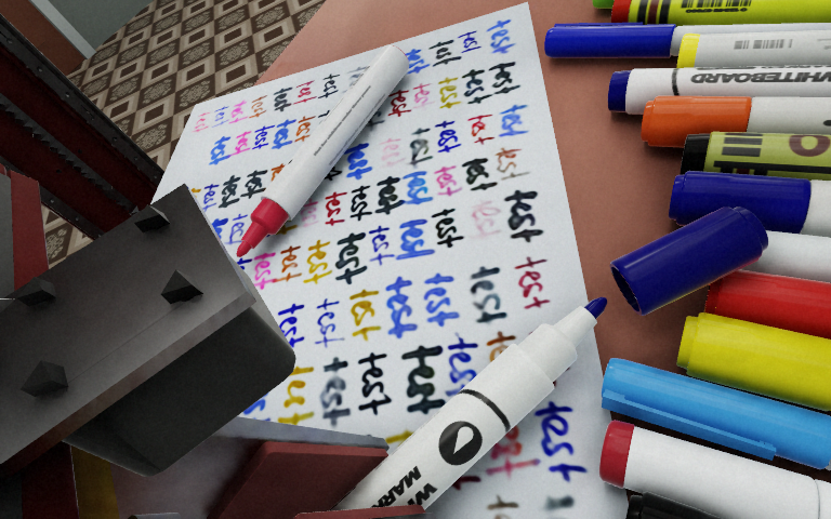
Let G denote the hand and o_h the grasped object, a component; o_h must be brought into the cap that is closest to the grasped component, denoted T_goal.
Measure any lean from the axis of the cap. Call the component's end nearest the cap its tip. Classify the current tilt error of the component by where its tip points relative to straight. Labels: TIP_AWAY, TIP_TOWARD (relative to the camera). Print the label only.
TIP_AWAY

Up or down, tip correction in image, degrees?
Down 16.1°
